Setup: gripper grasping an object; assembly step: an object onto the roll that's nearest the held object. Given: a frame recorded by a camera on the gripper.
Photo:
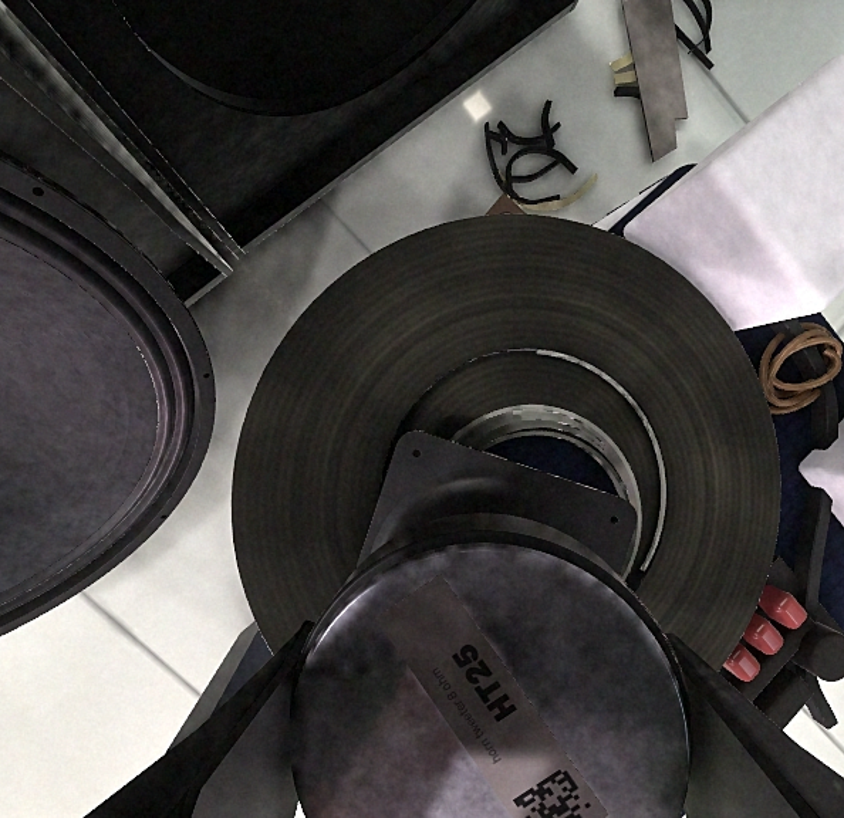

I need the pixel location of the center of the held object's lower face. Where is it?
[481, 579]
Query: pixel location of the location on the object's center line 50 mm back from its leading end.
[483, 648]
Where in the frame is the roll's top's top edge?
[530, 213]
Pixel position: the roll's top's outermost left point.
[229, 506]
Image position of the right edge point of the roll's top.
[782, 490]
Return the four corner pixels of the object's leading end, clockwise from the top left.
[404, 424], [639, 503], [560, 736], [329, 653]
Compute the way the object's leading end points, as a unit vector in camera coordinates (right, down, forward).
[0.05, -0.01, 1.00]
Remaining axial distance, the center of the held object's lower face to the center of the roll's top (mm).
13.9 mm
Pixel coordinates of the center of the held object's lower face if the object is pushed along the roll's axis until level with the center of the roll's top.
[474, 567]
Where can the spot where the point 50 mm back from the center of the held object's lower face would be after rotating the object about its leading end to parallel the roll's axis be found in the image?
[520, 646]
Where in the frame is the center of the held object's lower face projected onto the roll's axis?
[542, 504]
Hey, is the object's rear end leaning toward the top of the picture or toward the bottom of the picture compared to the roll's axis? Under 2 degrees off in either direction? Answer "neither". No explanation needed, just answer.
neither
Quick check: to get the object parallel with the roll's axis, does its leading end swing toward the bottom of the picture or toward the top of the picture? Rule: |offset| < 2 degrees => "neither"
neither
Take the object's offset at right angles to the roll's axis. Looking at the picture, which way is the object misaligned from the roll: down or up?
Down
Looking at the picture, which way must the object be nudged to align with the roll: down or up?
Up
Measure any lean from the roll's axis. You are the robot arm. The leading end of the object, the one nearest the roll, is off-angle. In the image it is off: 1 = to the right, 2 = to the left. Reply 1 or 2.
1
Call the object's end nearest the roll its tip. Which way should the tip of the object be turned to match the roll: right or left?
Left
